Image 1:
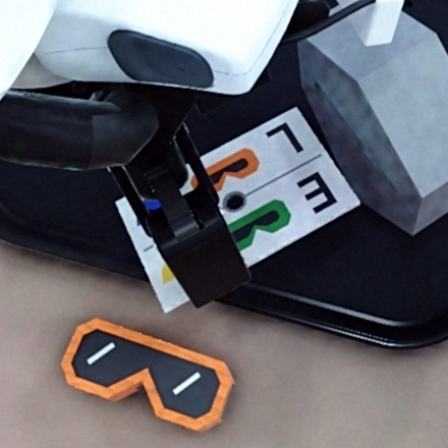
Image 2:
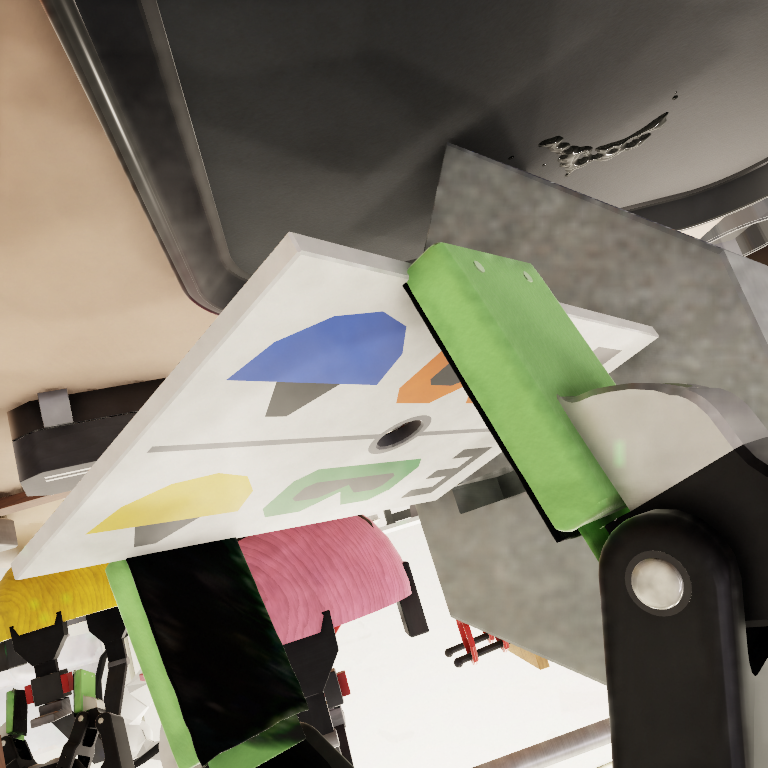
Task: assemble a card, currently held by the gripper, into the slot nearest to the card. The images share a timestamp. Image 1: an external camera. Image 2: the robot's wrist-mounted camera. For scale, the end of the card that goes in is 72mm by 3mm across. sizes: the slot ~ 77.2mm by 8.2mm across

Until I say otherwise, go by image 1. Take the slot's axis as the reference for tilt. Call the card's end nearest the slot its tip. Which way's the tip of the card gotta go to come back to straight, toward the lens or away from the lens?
Away
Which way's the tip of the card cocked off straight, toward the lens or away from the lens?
Toward
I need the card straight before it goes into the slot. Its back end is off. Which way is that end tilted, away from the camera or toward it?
Away from the camera.
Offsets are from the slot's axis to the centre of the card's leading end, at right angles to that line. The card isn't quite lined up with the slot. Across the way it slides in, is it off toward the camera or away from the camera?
away
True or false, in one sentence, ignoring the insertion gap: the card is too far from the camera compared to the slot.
True, it is too far from the camera.
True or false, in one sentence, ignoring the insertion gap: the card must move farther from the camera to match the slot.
False, it must not move farther from the camera.
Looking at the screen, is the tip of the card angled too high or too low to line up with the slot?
Too low
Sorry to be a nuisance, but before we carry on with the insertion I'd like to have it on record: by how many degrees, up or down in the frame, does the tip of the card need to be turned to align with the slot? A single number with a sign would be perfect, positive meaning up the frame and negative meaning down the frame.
+4°
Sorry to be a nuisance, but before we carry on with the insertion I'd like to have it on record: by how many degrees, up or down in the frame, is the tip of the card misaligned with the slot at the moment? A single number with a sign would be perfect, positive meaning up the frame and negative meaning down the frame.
-4°
